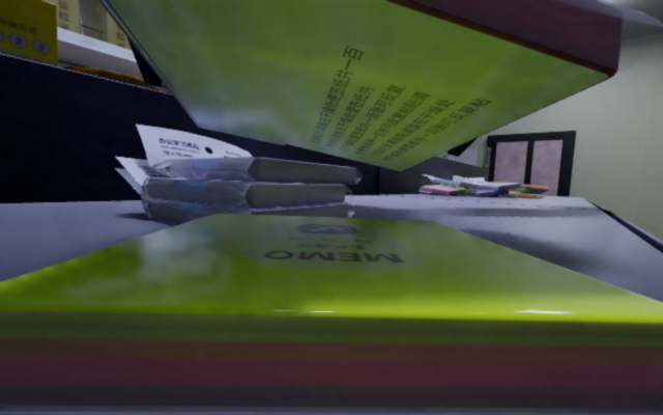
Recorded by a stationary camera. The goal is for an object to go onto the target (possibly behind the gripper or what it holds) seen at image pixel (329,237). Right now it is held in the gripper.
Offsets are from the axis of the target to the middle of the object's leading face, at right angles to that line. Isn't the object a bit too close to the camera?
No
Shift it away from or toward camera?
Toward
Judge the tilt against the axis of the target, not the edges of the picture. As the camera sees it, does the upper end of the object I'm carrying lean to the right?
Yes
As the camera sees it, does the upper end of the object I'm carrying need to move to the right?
No
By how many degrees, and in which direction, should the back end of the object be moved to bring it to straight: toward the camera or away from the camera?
10°, toward the camera
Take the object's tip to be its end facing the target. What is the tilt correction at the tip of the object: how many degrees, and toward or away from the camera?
10° away from the camera
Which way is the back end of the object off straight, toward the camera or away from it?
Away from the camera, by 10°.
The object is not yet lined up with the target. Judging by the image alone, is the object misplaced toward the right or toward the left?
Toward the left
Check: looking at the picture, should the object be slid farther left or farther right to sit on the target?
Farther right
